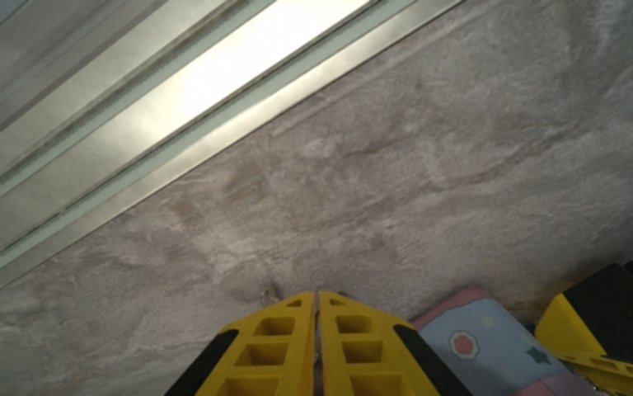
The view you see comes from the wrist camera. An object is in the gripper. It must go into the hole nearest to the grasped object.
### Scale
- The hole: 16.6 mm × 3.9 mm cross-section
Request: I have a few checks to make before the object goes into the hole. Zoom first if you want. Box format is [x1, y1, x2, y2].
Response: [260, 266, 390, 396]
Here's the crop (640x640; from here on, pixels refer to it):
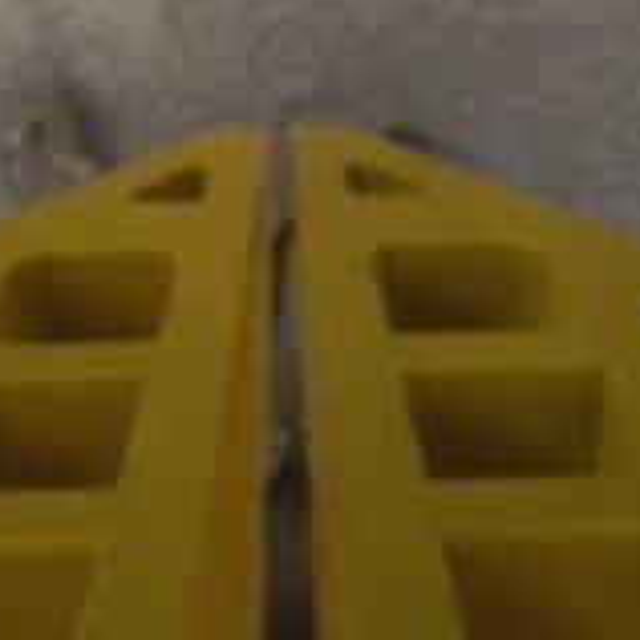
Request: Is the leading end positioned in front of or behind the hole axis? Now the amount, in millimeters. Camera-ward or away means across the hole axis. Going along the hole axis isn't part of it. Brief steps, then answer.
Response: Leading end at (268, 466), hole at (260, 479)
Gap along the axis ≈ 2.9 mm
Pushed straight in, it lands at (266, 486)
Its miss has a component of 5.7 px toward the viewer
Scale that way ≈ 11.06 px/mm
Offset = 5.7 / 11.06 = 0.5 mm
So: in front, 0.5 mm
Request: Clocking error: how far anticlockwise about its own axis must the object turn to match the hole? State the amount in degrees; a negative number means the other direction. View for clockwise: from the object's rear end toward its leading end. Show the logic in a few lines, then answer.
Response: Across its leading end, its midline runs from (260, 459) to (277, 473)
Matched to the hole, that would run from (259, 461) to (278, 471)
So it's rolled about 12° clockwise
So: 12
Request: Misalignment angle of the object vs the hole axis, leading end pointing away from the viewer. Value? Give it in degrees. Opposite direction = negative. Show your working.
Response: If it were straight, the object would be seen about 32° from end-on
It's seen about 33° from end-on
Its rear end leans 33 - 32 = 1° away from the viewer, so its leading end points toward the viewer
So: -1
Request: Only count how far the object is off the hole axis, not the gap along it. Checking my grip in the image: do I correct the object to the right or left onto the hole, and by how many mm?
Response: Left, 0.7 mm
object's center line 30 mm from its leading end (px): (292, 233)
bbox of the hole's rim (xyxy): [202, 394, 310, 579]
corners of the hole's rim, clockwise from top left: (277, 394), (310, 412), (240, 579), (202, 556)
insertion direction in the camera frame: [-0.08, 0.94, 0.34]
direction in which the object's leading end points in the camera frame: [-0.07, 0.94, 0.33]
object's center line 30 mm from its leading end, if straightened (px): (295, 238)
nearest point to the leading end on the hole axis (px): (262, 459)
